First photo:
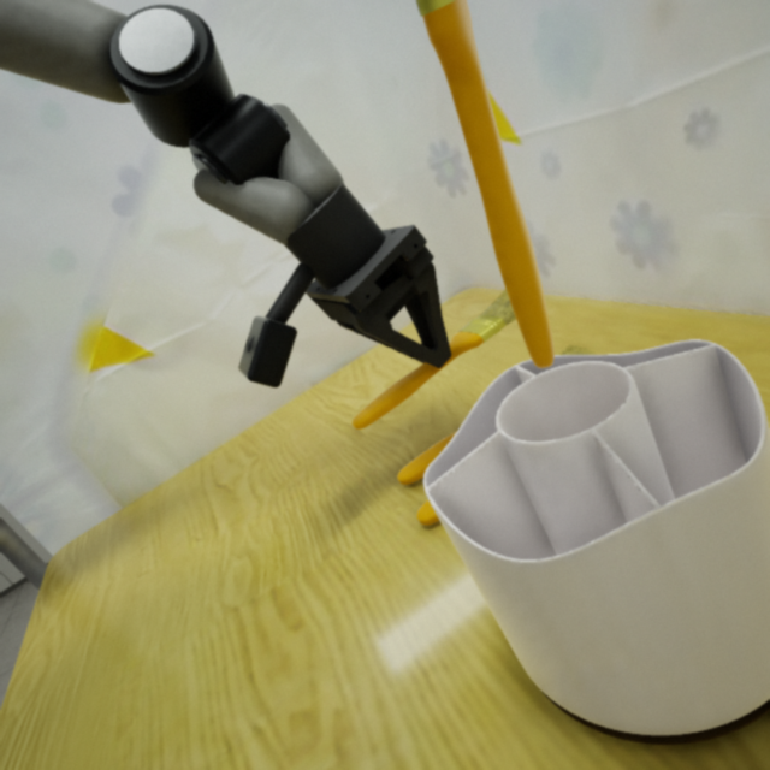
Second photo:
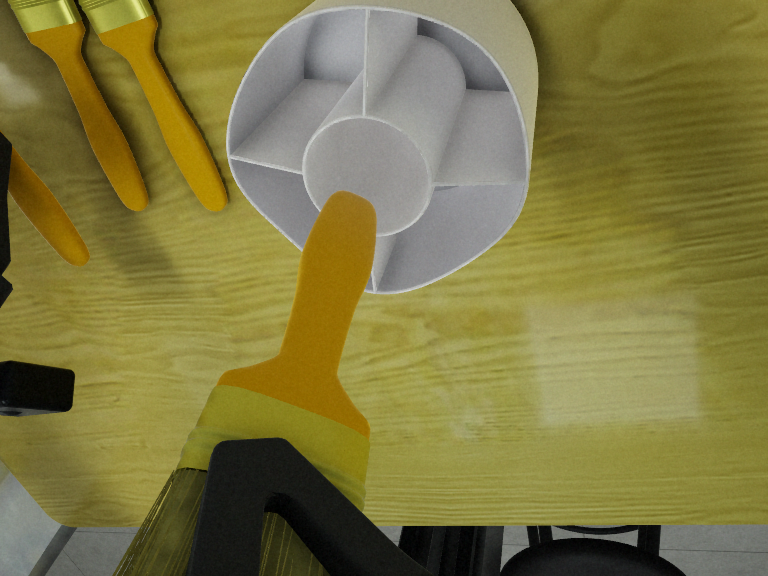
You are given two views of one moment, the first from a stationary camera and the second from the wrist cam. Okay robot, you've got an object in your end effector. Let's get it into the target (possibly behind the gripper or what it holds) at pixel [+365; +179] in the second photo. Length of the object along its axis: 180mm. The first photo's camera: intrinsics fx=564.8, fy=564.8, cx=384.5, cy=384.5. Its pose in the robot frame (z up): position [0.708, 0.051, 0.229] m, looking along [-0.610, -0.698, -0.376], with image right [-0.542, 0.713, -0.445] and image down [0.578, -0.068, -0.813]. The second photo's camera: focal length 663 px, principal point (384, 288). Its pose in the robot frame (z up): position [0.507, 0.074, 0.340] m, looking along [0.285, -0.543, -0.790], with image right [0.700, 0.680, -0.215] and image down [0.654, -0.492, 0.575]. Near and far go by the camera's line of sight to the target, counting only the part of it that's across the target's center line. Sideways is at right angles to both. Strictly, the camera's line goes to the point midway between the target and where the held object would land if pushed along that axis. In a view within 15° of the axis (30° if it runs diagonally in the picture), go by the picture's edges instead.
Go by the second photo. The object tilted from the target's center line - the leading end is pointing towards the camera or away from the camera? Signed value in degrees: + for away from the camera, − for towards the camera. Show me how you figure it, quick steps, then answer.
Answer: Leading end at (354, 199)
50 mm back along its center line: (334, 269)
If it were straight, that would be at (313, 275)
The difference has a component of 14.7 px towards the camera
At about 2.56 px/mm, that's 14.7 / 2.56 = 5.7 mm
Its tail end leans asin(5.7 / 50) = 7° that way, so its leading end points away from the camera
Answer: 7

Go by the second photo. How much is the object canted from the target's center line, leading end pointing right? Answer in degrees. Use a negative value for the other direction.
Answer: -5

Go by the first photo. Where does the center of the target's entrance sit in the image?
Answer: (560, 399)

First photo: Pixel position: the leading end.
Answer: (546, 362)

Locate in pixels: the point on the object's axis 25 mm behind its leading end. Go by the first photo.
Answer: (529, 303)

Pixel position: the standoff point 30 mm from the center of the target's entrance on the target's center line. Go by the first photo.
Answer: (533, 331)

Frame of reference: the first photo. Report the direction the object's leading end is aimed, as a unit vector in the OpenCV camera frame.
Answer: [0.37, 0.78, 0.50]

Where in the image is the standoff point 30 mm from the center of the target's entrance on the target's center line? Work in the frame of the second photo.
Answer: (345, 218)

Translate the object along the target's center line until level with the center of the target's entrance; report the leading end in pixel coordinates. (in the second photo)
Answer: (365, 179)

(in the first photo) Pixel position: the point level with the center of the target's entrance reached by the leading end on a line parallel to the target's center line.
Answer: (560, 398)

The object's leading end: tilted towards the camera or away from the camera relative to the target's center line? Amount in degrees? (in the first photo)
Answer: 7 degrees away

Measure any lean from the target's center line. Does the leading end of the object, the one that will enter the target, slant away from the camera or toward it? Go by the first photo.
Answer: away
